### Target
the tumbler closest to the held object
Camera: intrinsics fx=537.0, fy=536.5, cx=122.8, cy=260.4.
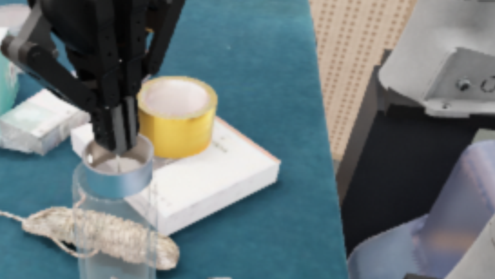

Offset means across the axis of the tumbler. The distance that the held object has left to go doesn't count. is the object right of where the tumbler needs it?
yes
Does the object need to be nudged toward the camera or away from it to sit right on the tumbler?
Away from it
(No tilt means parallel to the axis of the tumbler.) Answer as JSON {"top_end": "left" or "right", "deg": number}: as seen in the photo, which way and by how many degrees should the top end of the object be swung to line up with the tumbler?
{"top_end": "right", "deg": 3}
